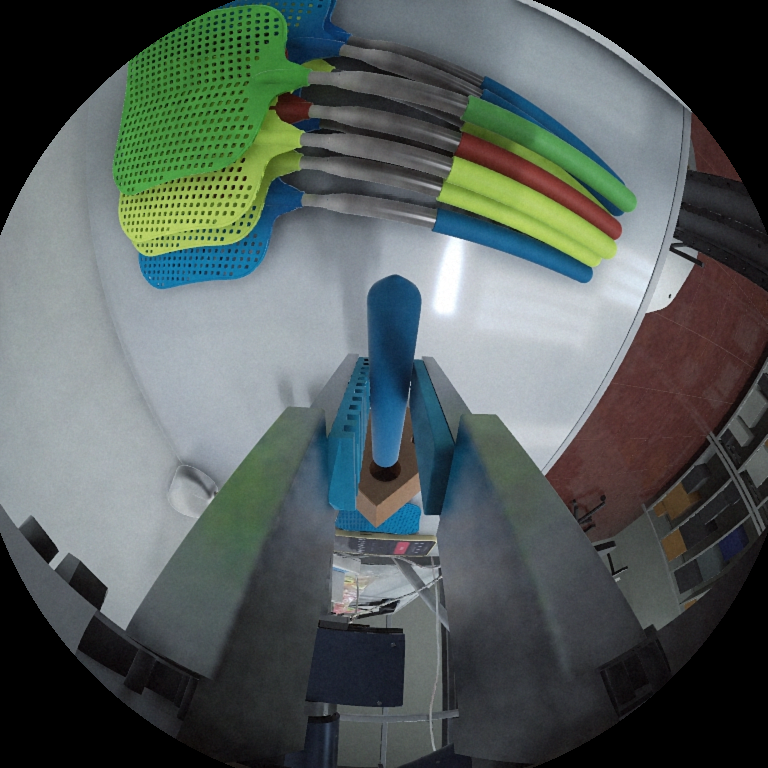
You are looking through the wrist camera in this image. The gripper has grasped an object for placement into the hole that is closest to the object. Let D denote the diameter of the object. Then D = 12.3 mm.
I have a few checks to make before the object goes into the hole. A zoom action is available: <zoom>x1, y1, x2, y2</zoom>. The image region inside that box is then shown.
<zoom>290, 360, 470, 540</zoom>
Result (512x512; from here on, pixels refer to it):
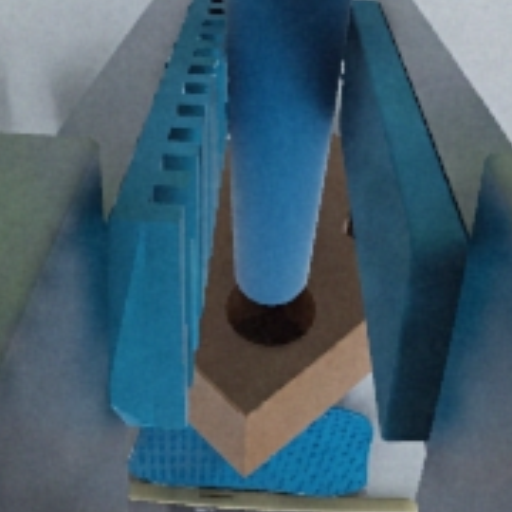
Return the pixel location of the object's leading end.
x=271, y=272
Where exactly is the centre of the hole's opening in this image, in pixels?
x=270, y=308
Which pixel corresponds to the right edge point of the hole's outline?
x=316, y=311
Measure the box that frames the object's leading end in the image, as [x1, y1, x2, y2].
[234, 238, 308, 306]
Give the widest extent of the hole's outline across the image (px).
90 px
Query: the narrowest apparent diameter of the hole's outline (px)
73 px
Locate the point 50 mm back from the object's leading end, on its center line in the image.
x=281, y=107
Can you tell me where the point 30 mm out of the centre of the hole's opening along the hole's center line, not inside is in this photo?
x=278, y=202
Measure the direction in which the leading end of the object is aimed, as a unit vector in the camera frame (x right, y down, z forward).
[-0.02, 0.59, 0.81]
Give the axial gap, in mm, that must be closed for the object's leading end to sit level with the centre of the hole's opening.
16.8 mm
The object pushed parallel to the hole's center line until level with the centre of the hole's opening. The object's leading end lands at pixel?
x=267, y=326
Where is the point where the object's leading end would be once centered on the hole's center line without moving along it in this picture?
x=274, y=253
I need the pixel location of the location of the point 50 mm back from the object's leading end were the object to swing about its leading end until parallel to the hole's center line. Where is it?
x=287, y=29
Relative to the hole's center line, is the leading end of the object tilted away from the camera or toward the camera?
Away
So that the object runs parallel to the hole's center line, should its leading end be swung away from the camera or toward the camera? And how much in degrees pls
Toward, 15°
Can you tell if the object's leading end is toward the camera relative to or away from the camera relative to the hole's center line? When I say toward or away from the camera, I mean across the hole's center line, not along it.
Toward
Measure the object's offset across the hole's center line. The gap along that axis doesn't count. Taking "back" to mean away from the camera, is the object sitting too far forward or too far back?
too far forward
